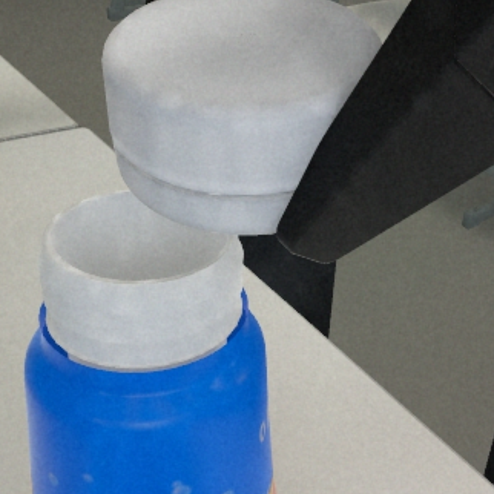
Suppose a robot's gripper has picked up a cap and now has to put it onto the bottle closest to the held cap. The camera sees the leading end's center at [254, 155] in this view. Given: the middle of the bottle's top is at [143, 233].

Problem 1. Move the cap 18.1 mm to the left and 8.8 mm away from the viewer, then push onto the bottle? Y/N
No. Swing the cap's tail end 5° to the right and 9° away from the viewer, pivoting on its leading end. Then make that move, and slide it straight on.
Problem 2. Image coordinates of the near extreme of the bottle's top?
[138, 287]
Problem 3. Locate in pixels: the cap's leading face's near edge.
[265, 238]
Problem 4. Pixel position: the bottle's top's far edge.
[147, 188]
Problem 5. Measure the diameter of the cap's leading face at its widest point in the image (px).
262 px
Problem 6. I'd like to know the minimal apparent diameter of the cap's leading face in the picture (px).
150 px
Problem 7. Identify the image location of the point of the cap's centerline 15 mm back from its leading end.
[249, 71]
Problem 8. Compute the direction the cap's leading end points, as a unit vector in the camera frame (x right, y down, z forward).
[-0.08, 0.75, 0.66]
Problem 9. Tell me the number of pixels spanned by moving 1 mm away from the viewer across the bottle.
3.0
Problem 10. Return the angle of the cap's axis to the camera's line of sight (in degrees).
55°
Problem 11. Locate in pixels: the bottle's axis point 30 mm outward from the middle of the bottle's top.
[134, 69]
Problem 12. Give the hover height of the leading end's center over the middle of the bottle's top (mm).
19.9 mm
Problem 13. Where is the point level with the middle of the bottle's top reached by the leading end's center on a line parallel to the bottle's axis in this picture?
[251, 258]
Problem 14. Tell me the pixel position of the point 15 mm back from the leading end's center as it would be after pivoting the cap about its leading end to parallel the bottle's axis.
[257, 64]
